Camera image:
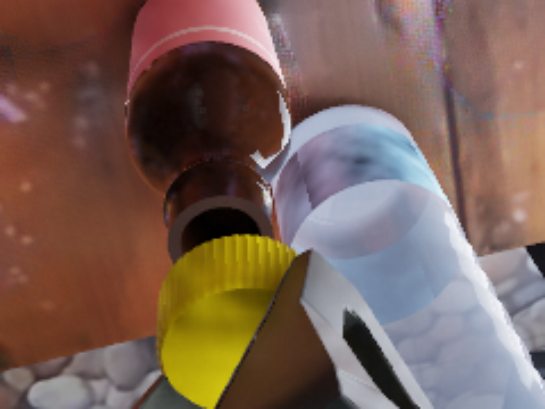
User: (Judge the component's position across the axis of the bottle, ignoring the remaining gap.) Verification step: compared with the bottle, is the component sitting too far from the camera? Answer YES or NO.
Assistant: NO
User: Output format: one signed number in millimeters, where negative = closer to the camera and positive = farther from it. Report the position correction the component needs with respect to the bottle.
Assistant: 10
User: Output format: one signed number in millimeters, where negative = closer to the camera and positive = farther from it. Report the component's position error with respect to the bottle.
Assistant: -10
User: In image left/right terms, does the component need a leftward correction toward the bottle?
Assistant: Yes
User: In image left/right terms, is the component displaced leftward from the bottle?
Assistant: No
